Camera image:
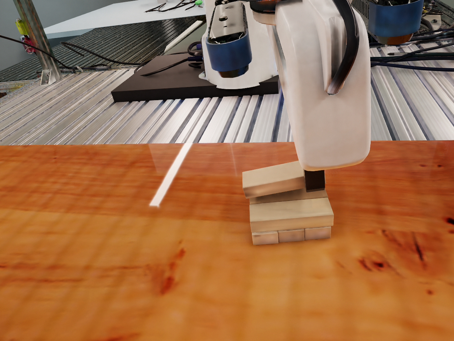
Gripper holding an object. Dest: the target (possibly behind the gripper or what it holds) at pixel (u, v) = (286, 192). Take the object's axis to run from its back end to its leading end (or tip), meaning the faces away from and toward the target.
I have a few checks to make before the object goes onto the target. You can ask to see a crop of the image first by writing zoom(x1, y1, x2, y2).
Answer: zoom(210, 90, 390, 270)
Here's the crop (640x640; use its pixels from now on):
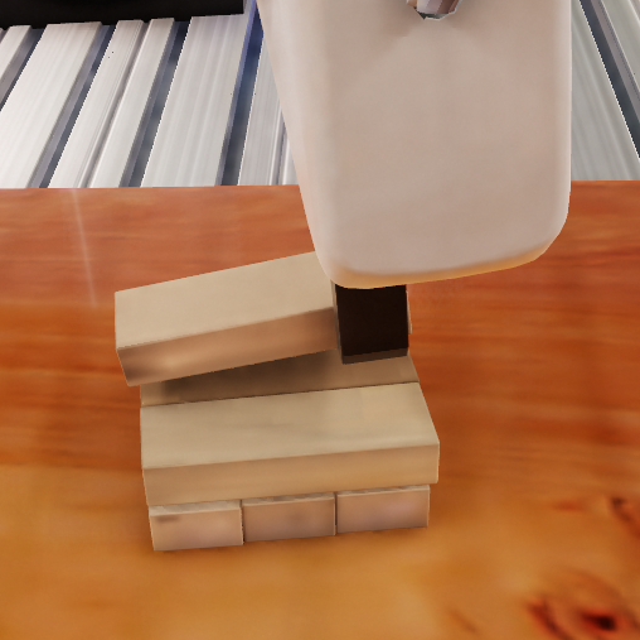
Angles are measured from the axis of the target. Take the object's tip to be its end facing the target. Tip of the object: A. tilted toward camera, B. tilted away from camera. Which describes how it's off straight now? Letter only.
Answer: B
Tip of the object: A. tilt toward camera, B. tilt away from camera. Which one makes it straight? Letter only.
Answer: A
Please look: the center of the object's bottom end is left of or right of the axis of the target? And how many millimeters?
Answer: left, 2.5 mm
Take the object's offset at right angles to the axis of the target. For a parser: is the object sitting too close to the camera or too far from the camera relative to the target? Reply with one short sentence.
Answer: It is too close to the camera.
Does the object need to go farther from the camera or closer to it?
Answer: Farther from the camera, by 3.3 mm.
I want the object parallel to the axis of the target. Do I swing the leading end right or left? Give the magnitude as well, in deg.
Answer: left, 7°
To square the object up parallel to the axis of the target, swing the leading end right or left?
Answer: left
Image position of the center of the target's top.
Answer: (273, 365)
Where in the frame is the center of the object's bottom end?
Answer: (262, 332)
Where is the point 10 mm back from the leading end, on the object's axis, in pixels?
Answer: (255, 304)
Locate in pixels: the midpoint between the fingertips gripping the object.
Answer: (359, 300)
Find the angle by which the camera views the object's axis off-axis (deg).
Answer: 49°
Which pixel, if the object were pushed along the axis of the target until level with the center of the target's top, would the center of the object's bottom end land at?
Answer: (264, 373)
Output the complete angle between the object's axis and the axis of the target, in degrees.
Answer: 8°
